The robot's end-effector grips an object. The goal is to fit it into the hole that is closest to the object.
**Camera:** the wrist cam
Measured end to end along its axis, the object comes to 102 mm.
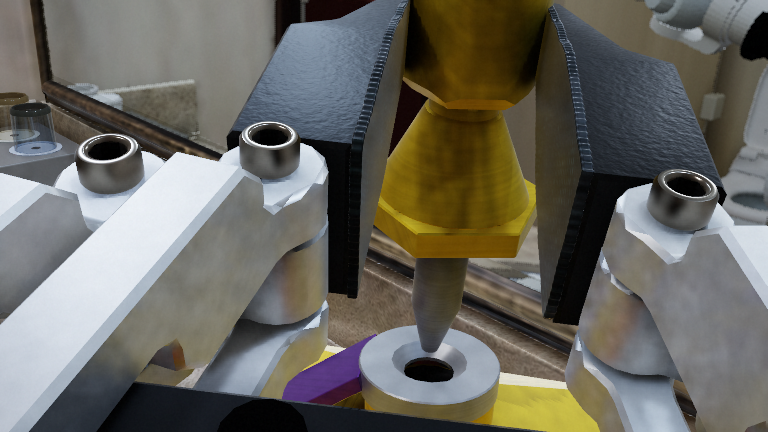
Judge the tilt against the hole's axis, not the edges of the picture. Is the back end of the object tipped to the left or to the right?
right
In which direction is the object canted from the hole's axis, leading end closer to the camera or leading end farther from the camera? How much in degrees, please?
farther, 9.5°
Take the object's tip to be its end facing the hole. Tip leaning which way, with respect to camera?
Away from the camera.
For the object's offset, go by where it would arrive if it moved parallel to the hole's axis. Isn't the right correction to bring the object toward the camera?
No
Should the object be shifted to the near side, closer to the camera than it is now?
No
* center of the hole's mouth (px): [429, 360]
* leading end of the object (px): [429, 346]
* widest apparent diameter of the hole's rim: 69 px
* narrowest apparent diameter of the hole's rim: 38 px
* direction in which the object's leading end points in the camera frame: [-0.07, 0.85, 0.52]
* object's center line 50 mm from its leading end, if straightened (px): [445, 111]
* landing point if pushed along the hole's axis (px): [428, 364]
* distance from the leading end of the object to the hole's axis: 2 mm
